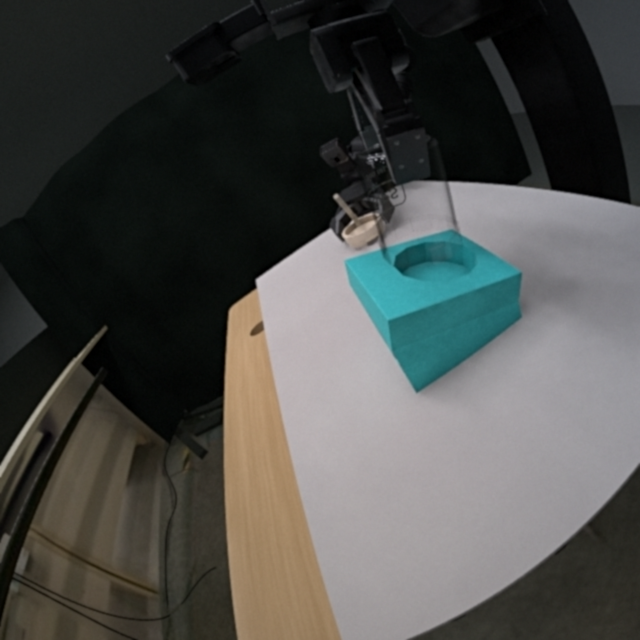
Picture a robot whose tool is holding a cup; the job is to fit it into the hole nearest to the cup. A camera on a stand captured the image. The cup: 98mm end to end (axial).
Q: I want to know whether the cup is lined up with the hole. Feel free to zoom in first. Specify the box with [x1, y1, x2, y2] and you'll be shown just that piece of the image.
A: [340, 120, 530, 310]
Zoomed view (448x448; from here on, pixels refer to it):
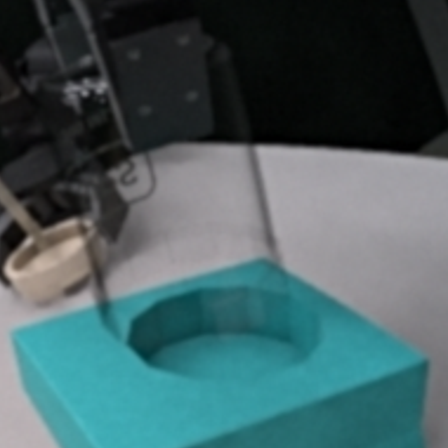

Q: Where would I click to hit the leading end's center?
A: (194, 299)

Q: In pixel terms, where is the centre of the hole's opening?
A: (224, 327)

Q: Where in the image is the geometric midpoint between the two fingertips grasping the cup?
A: (142, 137)

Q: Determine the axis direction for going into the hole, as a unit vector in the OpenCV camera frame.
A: [0.24, 0.79, 0.57]

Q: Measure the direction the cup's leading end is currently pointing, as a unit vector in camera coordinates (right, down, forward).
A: [0.37, 0.75, 0.55]

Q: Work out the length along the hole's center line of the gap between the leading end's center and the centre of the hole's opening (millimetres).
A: 5.9 mm

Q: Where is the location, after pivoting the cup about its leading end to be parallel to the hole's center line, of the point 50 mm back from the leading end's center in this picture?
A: (181, 177)

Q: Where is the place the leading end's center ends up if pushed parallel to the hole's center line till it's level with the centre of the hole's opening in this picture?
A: (196, 313)

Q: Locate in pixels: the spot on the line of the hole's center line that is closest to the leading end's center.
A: (224, 314)

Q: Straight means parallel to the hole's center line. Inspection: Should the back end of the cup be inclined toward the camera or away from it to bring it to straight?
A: The back end should be inclined 2° away from the camera.

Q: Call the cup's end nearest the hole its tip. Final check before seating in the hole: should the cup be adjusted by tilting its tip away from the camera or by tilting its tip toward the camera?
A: It should be adjusted by tilting its tip 2° toward the camera.

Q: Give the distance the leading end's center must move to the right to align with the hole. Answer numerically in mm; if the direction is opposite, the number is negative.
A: 10.9

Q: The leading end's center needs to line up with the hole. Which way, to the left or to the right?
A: Right

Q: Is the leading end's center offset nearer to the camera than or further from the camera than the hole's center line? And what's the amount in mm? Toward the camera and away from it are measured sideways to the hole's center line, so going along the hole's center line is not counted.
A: Further, 14.0 mm

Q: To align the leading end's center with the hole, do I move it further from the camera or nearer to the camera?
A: Nearer

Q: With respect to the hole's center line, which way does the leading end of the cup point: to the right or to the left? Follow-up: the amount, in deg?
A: Right, 7 degrees

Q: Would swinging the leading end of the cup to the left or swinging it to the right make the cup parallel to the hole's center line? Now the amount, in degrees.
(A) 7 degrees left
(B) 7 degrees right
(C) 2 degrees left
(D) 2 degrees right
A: A
